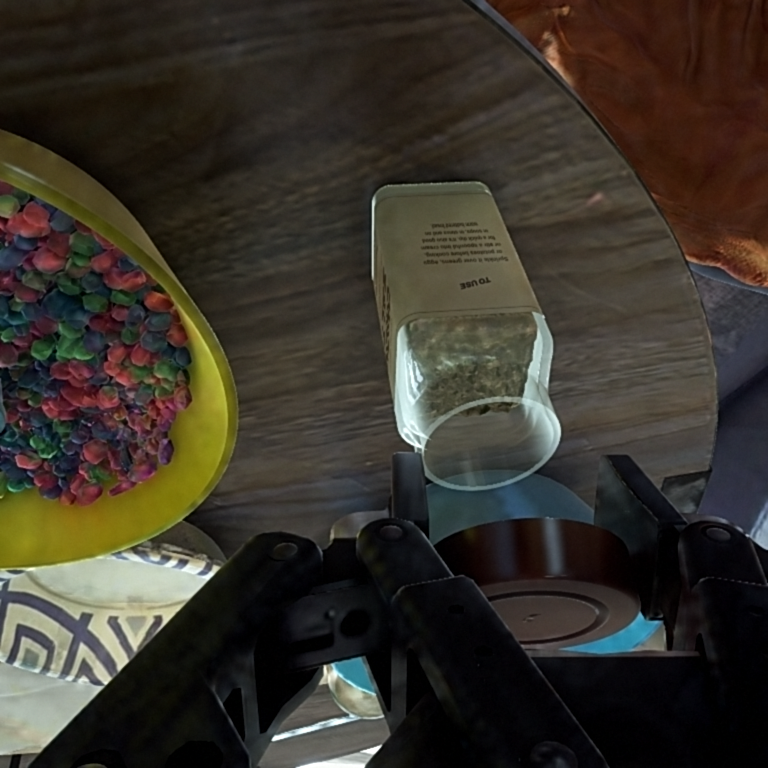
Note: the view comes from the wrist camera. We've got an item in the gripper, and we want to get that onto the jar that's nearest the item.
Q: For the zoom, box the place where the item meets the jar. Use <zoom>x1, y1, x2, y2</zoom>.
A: <zoom>310, 220, 690, 600</zoom>
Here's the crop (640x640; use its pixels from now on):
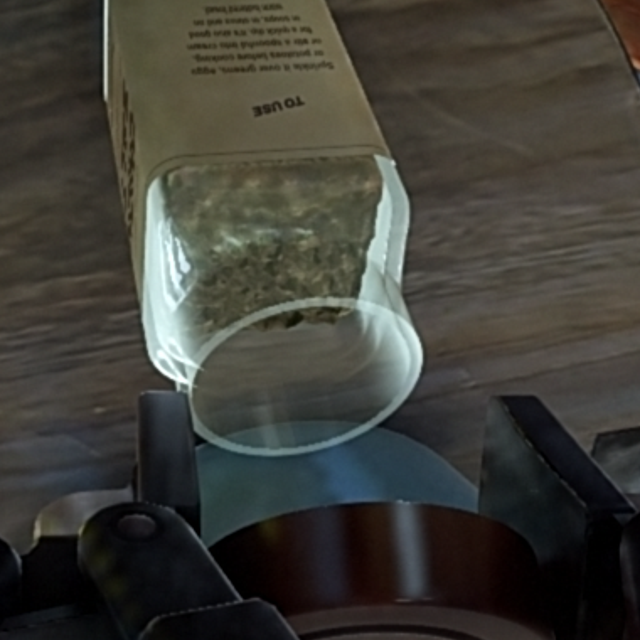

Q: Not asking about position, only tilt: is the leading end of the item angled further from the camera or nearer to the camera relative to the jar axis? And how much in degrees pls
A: Nearer, 4 degrees

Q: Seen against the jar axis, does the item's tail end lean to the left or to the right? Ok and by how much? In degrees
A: Left, 9 degrees

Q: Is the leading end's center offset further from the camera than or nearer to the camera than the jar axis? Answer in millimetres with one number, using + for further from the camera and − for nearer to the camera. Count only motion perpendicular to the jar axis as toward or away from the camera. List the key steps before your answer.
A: Leading end at (358, 578), jar at (300, 382)
Gap along the axis ≈ 37.7 mm
Pushed straight on, it lands at (296, 358)
Its miss has a component of 24.5 px nearer to the camera
Scale that way ≈ 4.0 px/mm
Offset = 24.5 / 4.0 = 6.1 mm
=> -6.1
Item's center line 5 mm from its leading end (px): (363, 615)
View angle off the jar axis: 53 degrees
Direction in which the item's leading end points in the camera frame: [0.01, -0.79, 0.62]
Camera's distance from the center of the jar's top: 18.4 cm
